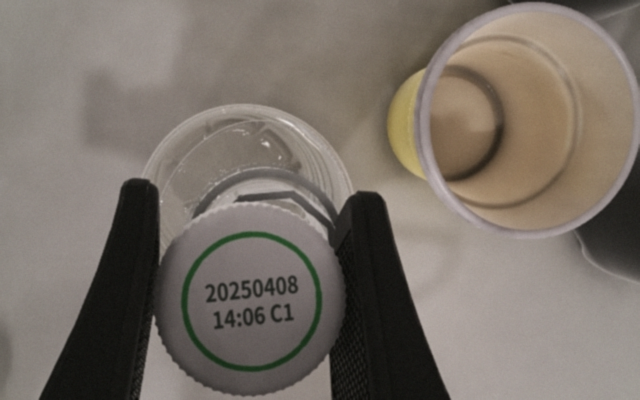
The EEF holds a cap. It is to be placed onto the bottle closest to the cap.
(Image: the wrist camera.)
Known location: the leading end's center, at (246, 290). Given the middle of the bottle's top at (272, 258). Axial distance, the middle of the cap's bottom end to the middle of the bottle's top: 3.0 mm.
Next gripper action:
Tilt the cap's back end 5° down in the image, pivoting on its leading end. Shift the cap 5.0 mm right and 5.0 mm up in the image. Then slide it straight on.

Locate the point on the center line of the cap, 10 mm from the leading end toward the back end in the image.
(250, 298)

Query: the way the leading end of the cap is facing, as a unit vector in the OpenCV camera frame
[-0.17, -0.01, 0.99]

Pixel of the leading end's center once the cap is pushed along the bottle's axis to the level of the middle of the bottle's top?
(245, 286)

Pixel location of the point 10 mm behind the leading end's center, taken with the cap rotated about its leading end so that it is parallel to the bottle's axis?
(250, 303)
